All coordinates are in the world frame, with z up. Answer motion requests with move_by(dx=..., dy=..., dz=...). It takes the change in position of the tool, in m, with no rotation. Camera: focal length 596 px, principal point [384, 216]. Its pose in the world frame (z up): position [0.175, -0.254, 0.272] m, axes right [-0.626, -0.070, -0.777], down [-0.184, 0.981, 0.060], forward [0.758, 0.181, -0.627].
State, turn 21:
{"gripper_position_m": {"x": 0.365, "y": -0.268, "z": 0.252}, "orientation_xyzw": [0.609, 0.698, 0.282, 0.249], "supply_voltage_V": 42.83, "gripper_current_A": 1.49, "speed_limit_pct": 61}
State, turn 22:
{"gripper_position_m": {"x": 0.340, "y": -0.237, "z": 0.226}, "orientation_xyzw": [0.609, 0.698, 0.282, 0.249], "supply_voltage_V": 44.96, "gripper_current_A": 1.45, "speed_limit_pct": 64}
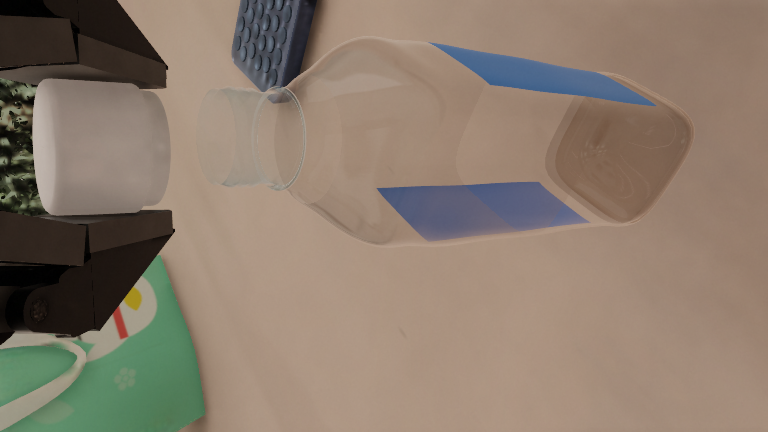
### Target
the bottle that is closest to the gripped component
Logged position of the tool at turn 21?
{"x": 0.365, "y": -0.268, "z": 0.252}

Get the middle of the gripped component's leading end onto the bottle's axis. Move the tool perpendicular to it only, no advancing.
move_by(dx=-0.006, dy=-0.004, dz=0.000)

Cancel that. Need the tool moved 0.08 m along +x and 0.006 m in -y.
move_by(dx=0.080, dy=-0.006, dz=0.000)

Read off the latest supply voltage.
44.96 V
